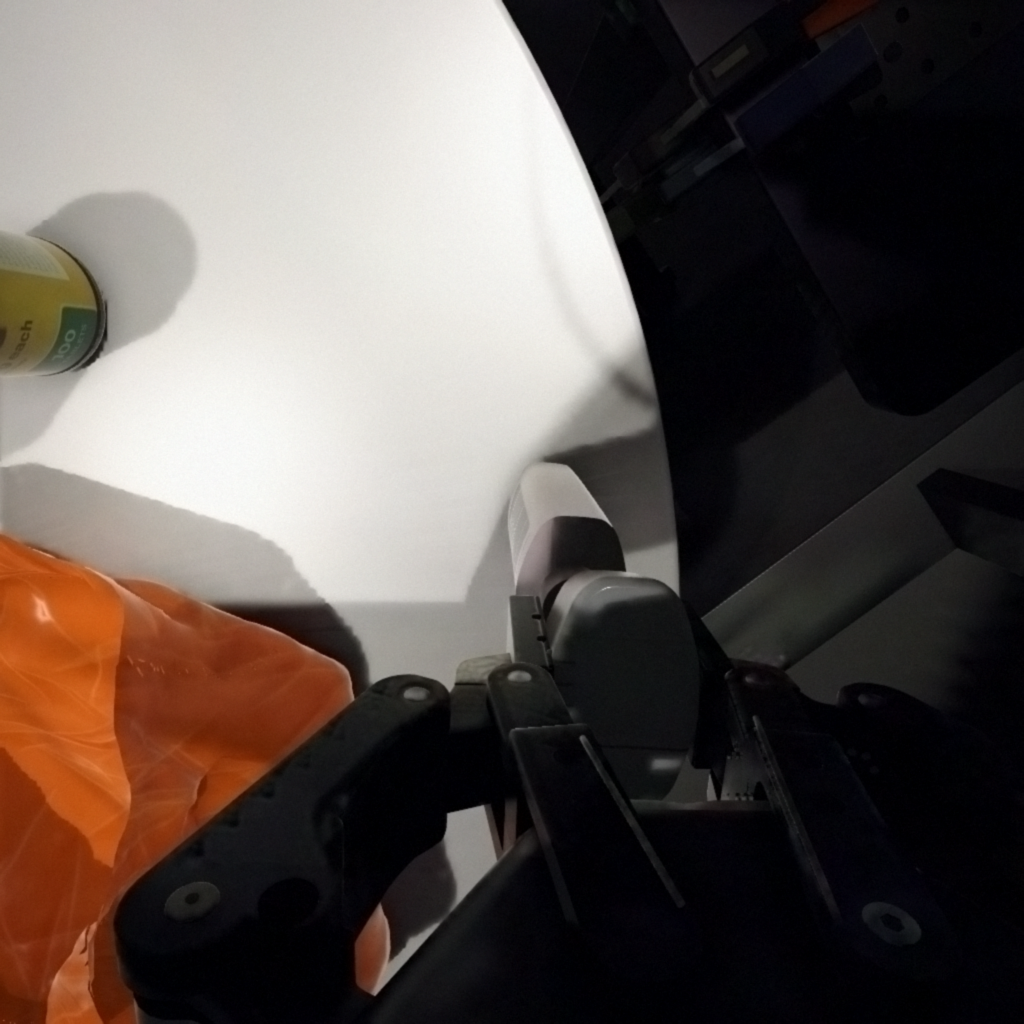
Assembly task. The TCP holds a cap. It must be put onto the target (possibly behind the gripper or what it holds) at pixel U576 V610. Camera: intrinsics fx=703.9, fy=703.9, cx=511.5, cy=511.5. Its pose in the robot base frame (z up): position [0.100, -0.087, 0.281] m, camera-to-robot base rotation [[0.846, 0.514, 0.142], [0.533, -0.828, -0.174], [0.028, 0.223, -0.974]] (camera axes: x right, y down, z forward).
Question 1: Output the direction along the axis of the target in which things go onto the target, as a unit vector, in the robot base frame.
[0.00, 0.00, -1.00]
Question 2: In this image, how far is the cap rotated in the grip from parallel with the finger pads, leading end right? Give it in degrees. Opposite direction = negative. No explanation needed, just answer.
0
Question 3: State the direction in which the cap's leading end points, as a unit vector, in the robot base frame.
[0.10, -0.21, -0.97]
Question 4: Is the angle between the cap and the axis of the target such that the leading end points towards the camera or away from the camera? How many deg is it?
12° away
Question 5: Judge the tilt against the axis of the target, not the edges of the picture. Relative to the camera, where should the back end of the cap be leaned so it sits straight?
Away from the camera
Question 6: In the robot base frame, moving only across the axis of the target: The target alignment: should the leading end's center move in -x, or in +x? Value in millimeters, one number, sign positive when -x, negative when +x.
4.2
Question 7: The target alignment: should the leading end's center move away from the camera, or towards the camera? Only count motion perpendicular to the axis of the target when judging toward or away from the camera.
Towards
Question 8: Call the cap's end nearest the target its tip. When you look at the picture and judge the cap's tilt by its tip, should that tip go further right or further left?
The tip should go further right.
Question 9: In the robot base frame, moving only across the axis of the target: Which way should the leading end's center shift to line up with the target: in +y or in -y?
+y
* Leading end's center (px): (604, 671)
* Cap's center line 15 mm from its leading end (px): (618, 687)
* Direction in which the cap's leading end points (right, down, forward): [-0.06, 0.01, 1.00]
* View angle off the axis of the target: 22°
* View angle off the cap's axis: 16°
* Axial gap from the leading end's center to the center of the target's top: 29.4 mm
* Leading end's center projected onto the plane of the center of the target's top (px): (587, 621)
